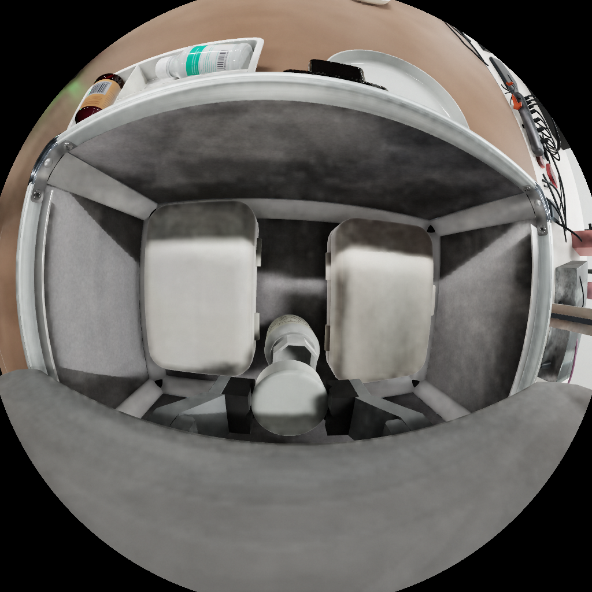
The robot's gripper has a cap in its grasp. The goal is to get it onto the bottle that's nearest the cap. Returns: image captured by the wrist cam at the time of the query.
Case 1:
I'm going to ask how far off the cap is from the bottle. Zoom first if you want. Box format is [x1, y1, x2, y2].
[230, 320, 340, 430]
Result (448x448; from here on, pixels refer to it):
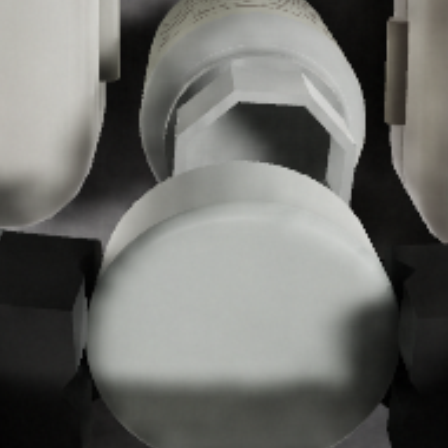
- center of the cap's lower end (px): (239, 289)
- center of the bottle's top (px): (264, 177)
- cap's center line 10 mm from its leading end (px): (243, 332)
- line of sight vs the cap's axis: 25 degrees
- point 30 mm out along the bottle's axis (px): (290, 300)
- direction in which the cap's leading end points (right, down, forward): [-0.07, 0.00, 1.00]
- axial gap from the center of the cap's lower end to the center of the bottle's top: 1.96 cm
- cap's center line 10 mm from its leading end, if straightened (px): (245, 340)
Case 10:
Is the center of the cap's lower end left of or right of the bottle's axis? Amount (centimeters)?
0.48 cm left
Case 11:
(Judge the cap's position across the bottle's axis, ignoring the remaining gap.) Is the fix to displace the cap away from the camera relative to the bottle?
No
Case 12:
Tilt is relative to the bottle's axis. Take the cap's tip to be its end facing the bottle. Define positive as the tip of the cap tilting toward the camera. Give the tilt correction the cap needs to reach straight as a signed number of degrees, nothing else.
6
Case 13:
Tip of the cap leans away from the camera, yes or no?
Yes
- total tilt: 6 degrees
